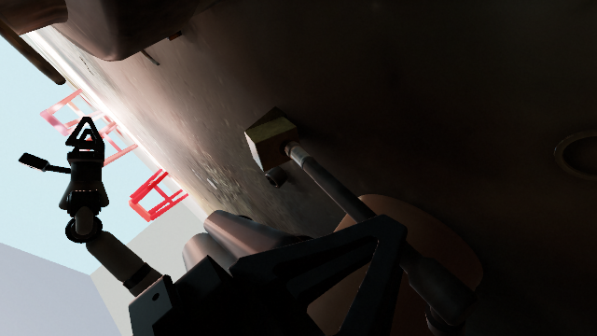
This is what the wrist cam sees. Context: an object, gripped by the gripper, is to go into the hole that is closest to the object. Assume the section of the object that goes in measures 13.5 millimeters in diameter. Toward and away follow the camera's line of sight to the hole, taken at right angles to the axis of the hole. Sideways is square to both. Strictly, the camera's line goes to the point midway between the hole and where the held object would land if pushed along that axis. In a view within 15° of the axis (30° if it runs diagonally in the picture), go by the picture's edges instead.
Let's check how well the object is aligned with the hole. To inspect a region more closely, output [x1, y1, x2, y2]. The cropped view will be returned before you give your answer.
[250, 100, 350, 200]
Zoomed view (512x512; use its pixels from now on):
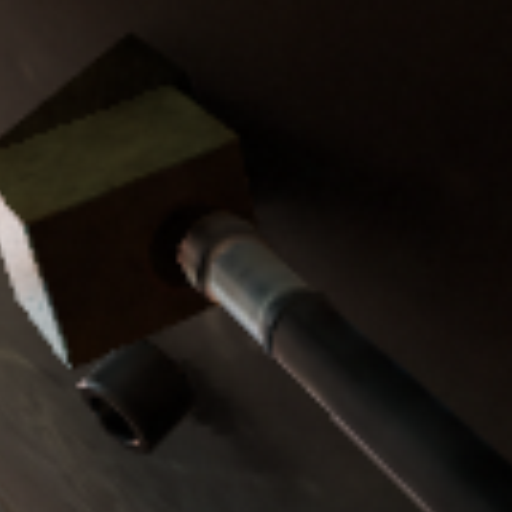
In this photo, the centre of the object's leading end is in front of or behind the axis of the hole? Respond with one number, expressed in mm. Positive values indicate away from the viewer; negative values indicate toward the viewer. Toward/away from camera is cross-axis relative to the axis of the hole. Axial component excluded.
-2
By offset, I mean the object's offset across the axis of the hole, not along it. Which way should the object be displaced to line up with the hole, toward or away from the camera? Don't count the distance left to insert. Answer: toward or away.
away
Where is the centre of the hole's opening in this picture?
(192, 246)
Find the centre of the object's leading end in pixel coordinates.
(213, 246)
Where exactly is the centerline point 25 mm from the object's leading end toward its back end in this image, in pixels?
(284, 313)
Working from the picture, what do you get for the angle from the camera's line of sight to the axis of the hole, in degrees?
35
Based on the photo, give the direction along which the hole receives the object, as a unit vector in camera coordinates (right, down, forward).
[-0.45, -0.46, 0.76]
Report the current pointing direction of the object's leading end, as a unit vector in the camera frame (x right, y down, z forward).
[-0.45, -0.46, 0.77]
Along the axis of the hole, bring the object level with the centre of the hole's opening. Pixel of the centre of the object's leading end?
(195, 230)
